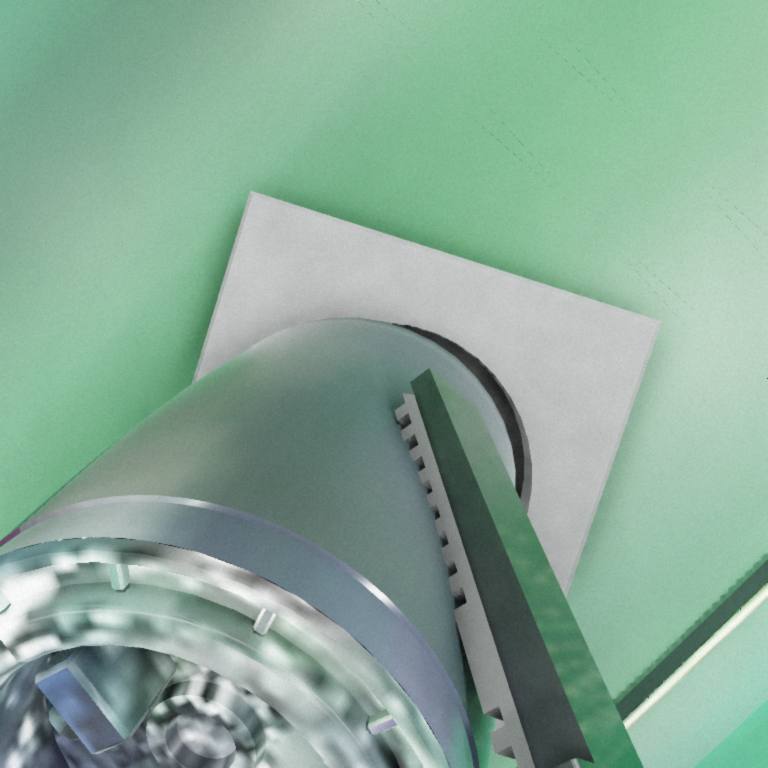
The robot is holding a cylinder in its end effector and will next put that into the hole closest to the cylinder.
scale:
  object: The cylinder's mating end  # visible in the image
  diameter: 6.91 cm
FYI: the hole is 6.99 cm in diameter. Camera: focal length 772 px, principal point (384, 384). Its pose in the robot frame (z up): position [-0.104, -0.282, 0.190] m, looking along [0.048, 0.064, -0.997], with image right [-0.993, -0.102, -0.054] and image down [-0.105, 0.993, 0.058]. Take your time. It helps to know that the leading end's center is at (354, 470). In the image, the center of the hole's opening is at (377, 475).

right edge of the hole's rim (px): (532, 476)
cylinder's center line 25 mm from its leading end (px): (323, 525)
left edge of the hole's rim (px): (226, 474)
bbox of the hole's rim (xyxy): [228, 323, 530, 624]
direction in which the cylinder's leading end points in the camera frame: [0.19, -0.30, 0.93]

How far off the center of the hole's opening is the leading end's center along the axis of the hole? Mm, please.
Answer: Unclear from nearly end-on: roughly 0 to 17 mm. A look from the side would help.
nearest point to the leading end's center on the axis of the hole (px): (375, 483)
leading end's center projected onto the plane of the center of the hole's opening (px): (358, 463)

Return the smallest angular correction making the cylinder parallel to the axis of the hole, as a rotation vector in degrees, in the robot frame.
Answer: [15, -7, 0]

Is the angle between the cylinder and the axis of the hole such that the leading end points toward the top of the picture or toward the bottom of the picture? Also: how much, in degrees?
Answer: 14.4° up

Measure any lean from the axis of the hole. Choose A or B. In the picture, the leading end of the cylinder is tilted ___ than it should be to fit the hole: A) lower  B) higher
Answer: B

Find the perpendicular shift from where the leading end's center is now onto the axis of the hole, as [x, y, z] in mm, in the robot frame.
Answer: [-4.8, 2.2, 0.0]

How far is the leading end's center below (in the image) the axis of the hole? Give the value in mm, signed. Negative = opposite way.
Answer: -3

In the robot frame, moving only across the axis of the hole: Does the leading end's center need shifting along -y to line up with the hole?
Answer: no

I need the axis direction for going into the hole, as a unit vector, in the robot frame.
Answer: [0.00, 0.00, -1.00]

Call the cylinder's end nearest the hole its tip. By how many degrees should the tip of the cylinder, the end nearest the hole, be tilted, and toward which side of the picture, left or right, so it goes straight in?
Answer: 8.2° to the left

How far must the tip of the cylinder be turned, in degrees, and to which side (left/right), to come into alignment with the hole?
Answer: 8.2 degrees, left
